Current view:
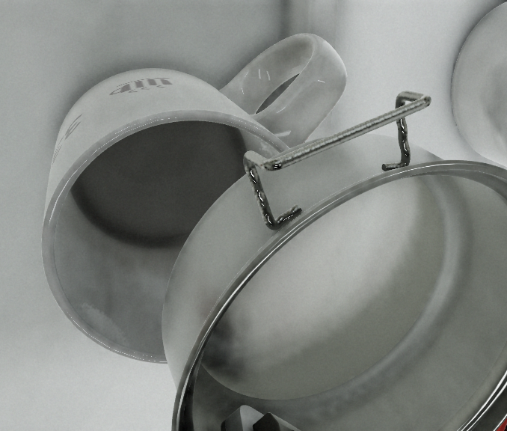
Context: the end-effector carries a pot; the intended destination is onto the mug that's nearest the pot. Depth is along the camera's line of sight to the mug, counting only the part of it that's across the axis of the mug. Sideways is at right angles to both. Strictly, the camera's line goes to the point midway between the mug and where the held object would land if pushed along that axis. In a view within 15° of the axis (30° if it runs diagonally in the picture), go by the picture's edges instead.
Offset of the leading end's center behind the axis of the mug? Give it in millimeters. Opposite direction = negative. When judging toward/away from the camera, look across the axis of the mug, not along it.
14
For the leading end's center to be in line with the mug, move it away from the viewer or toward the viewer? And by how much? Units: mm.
14 mm toward
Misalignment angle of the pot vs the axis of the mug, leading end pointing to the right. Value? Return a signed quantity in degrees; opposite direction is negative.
-3
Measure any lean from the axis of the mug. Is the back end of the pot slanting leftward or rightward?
It slants rightward.
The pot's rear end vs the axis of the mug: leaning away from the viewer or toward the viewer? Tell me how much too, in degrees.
9° away
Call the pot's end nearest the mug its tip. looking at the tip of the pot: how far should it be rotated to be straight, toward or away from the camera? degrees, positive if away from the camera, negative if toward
+9°
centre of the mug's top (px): (195, 247)
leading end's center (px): (327, 284)
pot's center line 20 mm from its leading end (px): (362, 325)
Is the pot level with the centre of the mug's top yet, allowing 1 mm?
no
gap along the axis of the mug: 31 mm
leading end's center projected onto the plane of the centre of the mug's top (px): (294, 241)
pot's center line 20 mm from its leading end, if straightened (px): (354, 320)
